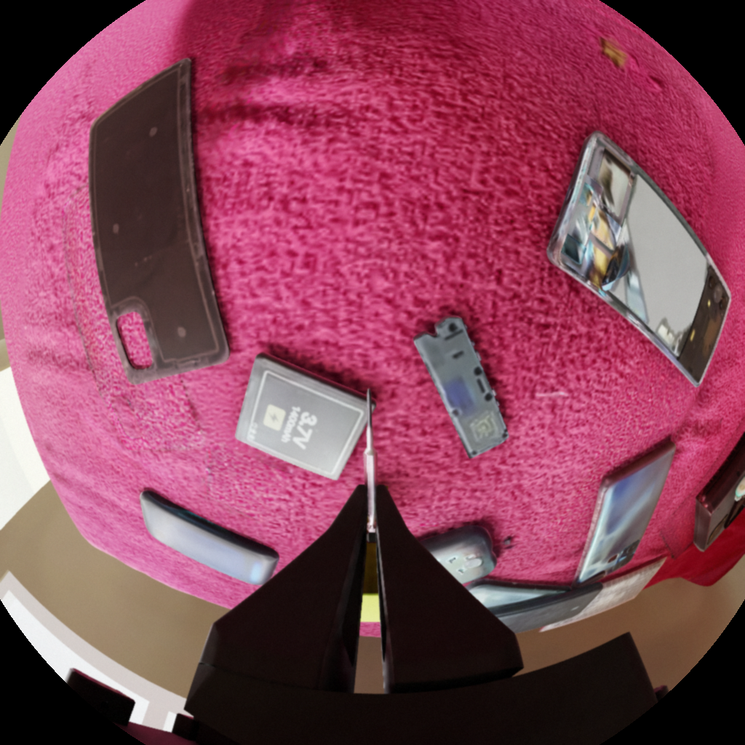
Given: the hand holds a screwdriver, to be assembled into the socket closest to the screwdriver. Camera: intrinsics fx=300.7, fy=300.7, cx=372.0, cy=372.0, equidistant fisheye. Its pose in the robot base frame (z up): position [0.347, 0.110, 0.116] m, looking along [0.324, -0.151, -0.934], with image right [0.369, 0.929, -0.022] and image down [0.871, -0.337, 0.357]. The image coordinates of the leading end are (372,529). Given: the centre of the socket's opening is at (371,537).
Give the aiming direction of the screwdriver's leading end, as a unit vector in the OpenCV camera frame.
[0.02, 0.93, 0.36]
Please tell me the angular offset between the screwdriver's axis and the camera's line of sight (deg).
39
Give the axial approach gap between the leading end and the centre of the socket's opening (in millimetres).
8.6
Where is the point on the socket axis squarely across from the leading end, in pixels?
(371,524)
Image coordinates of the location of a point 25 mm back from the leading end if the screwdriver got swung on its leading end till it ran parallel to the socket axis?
(370,484)
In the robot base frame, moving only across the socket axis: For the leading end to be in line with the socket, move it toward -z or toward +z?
-z
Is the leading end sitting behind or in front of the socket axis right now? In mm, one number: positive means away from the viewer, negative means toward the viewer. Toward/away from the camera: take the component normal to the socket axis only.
-2.6
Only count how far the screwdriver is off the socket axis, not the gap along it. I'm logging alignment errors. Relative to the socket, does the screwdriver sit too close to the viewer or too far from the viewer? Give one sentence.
It sits too close to the viewer.
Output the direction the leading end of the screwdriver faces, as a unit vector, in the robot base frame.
[0.94, -0.35, -0.01]
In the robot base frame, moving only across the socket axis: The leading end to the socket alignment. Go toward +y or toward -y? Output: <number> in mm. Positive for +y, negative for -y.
-0.4
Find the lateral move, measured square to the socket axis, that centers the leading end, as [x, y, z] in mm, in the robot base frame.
[-0.2, -0.4, -2.5]
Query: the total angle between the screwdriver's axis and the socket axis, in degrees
0
